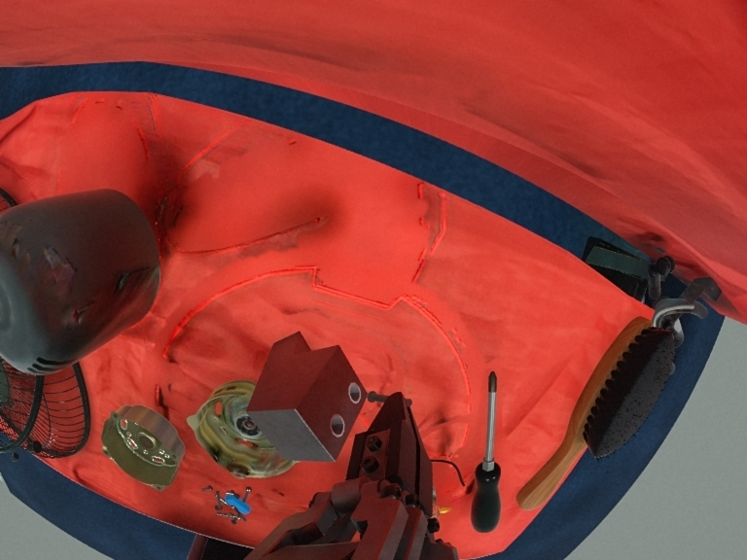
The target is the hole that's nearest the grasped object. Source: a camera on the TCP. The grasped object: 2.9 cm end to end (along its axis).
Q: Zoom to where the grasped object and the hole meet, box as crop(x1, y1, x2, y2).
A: crop(310, 360, 410, 460)
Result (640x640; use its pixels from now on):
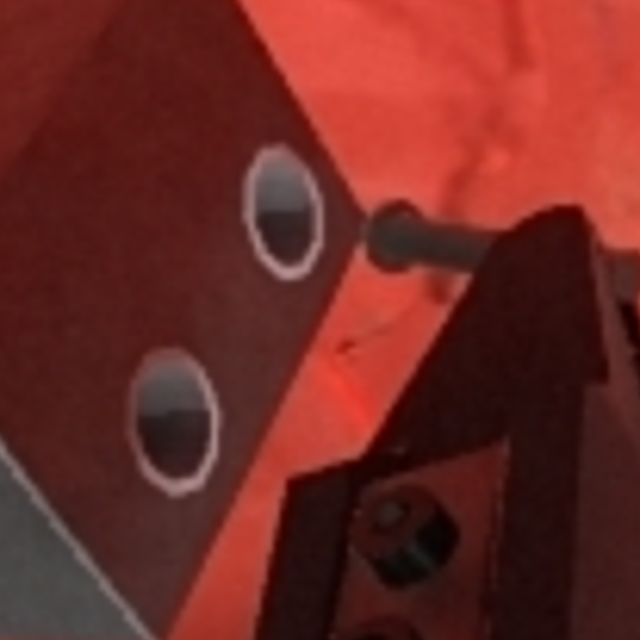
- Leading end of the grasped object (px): (380, 234)
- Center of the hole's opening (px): (284, 212)
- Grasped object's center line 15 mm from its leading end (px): (503, 255)
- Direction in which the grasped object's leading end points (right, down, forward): [-0.64, 0.15, 0.75]
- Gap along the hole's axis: 9.1 mm
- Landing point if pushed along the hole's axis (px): (289, 246)
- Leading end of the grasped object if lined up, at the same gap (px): (375, 199)

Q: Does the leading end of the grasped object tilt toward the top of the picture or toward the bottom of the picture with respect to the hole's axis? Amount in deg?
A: 11 deg up

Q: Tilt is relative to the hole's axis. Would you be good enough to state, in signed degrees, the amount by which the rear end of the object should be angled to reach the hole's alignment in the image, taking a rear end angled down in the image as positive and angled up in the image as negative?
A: -11°

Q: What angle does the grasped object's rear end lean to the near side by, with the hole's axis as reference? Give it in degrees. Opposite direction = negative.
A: 21

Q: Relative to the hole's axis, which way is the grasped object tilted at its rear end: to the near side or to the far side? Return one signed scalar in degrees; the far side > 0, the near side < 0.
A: -21
